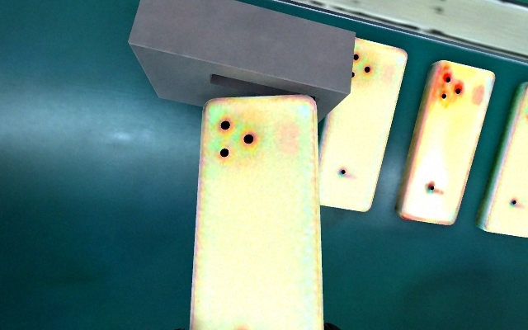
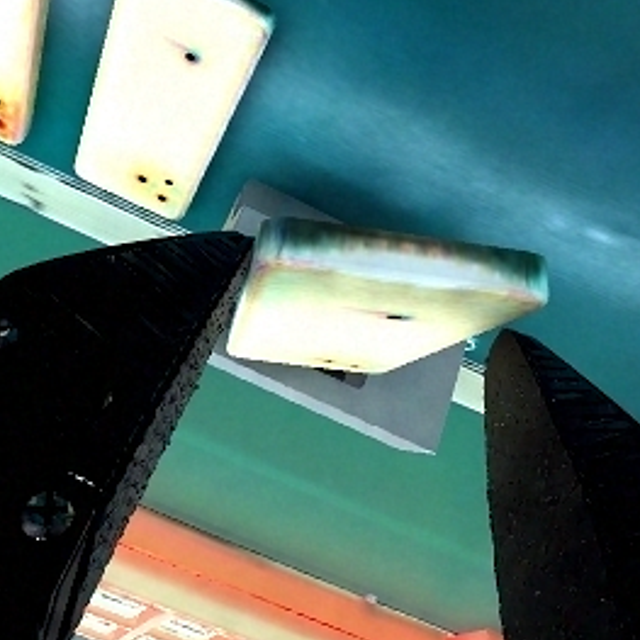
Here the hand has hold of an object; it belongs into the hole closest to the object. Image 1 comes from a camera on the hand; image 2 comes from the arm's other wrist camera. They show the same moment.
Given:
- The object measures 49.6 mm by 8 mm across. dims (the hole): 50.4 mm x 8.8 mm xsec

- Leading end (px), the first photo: (259, 98)
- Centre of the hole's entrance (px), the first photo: (265, 90)
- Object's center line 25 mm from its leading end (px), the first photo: (258, 153)
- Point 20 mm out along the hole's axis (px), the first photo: (258, 131)
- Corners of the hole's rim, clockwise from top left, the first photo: (209, 72), (321, 98), (314, 106), (210, 83)
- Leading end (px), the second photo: (306, 352)
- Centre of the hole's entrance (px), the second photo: (297, 345)
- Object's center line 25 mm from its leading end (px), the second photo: (318, 341)
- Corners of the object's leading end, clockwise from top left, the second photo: (236, 330), (377, 348), (375, 374), (232, 357)
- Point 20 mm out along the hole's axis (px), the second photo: (315, 340)
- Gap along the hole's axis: 5.5 mm
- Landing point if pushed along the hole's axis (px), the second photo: (301, 354)
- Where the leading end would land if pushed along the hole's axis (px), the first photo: (261, 87)
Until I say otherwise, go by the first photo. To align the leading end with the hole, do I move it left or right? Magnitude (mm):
Right, 2.1 mm
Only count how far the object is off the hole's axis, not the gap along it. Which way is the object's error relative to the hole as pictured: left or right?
Left
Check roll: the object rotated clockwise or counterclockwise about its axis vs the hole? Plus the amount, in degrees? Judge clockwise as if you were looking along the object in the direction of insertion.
Counterclockwise, 16°
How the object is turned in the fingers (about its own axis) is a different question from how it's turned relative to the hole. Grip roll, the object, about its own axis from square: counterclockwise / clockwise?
Counterclockwise
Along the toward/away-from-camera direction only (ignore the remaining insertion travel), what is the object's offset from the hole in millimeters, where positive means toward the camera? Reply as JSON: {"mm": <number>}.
{"mm": 2.1}
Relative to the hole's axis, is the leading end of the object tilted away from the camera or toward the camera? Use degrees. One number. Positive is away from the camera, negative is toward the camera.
0
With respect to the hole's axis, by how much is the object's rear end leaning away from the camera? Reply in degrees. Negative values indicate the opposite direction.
0
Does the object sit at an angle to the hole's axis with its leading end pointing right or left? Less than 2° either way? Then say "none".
Left
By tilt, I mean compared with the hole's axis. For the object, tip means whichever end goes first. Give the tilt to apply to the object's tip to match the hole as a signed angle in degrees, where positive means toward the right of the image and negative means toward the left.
+8°
